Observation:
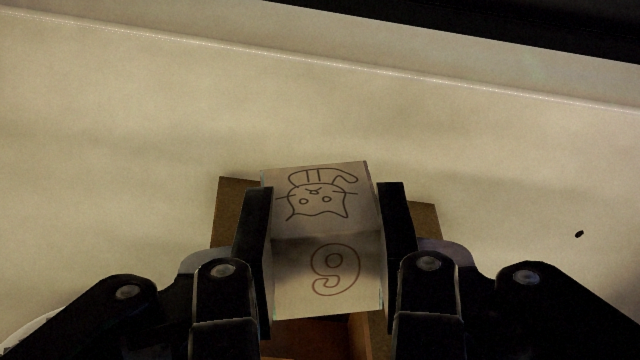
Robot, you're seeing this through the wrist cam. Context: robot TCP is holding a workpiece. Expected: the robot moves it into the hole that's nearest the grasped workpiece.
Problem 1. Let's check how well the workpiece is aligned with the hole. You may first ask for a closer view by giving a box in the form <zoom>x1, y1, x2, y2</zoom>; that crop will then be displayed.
<zoom>170, 90, 440, 360</zoom>
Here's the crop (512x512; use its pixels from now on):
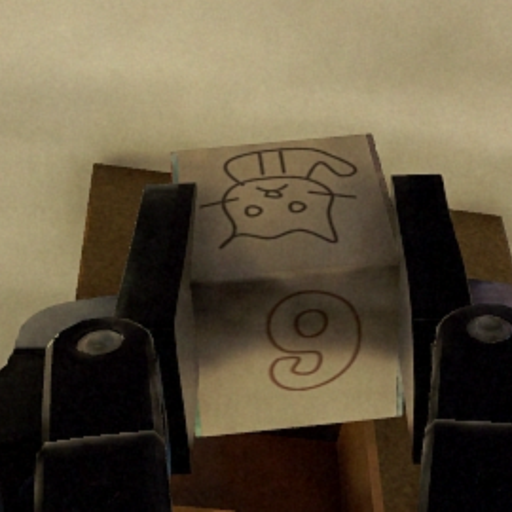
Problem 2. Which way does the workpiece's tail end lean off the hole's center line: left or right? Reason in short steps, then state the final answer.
Leading end at [288, 355]
20 mm back along its center line: [283, 255]
If it were straight, that would be at [315, 257]
The difference has a component of 30.8 px left
At about 7.08 px/mm, that's 30.8 / 7.08 = 4.4 mm
Its tail end leans asin(4.4 / 20) = 13° that way, so its leading end points right
Answer: Left
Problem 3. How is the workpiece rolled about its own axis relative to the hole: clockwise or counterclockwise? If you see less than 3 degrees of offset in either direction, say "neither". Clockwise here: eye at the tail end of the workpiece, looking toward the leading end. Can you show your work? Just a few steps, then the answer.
Across its leading end, its midline runs from [189, 365] to [385, 346]
Matched to the hole, that would run from [189, 360] to [386, 351]
So it's rolled about 4° counterclockwise
Answer: Counterclockwise
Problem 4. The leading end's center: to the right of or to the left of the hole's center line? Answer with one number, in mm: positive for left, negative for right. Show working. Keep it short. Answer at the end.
Leading end at [288, 355], hole at [270, 434]
Gap along the axis ≈ 17.7 mm
Pushed straight in, it lands at [266, 433]
Its miss has a component of 3.3 px left
Scale that way ≈ 6.32 px/mm
Offset = 3.3 / 6.32 = 0.5 mm
Answer: 0.5
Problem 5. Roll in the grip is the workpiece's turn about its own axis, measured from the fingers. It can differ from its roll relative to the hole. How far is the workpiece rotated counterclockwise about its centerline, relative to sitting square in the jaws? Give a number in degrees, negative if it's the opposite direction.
5
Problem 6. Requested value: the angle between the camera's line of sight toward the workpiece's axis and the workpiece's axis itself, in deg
45
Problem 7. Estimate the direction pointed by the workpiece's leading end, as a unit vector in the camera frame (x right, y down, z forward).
[0.03, 0.80, 0.60]
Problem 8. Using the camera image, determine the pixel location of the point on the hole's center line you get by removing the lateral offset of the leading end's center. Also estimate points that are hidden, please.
[291, 356]
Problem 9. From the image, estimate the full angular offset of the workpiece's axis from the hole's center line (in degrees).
13
